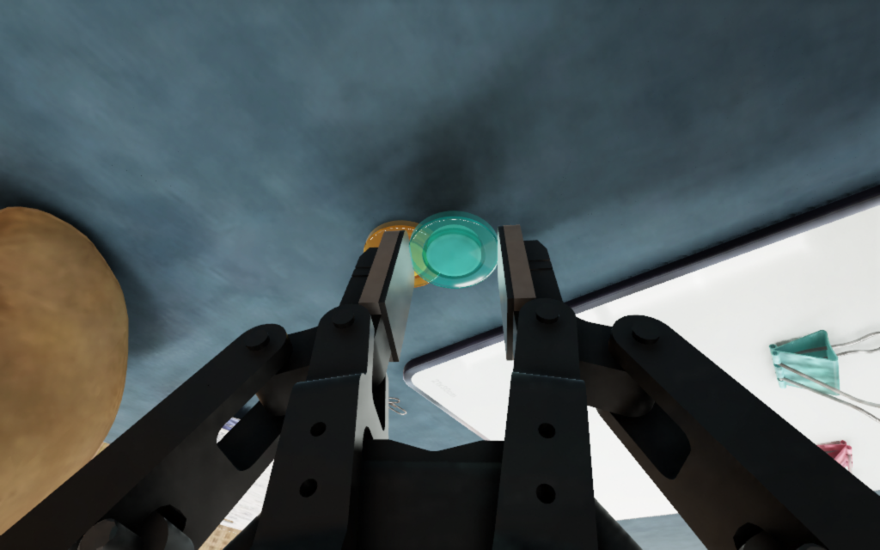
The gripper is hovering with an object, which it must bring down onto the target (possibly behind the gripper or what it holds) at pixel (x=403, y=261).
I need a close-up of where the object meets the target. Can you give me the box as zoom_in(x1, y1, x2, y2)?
zoom_in(300, 110, 610, 420)
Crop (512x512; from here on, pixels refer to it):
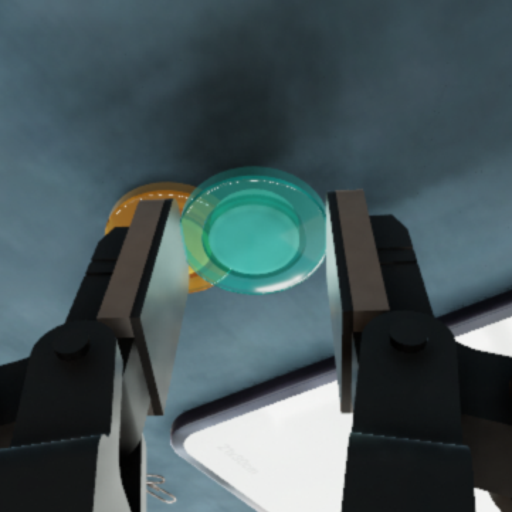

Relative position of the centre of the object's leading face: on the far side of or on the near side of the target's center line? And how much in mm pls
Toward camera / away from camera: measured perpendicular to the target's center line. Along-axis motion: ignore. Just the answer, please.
13.5 mm to the near side

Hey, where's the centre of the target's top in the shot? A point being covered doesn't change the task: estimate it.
[171, 250]

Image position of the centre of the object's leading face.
[254, 224]

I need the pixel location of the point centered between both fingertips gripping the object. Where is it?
[252, 253]

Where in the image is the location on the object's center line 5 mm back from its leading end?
[253, 240]

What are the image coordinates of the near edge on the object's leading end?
[264, 162]

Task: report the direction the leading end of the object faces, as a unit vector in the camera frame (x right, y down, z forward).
[0.05, -0.68, 0.73]

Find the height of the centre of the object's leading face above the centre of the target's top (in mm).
4.0

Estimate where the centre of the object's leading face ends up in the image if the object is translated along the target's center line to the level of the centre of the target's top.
[254, 212]

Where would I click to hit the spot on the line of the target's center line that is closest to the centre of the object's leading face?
[169, 262]
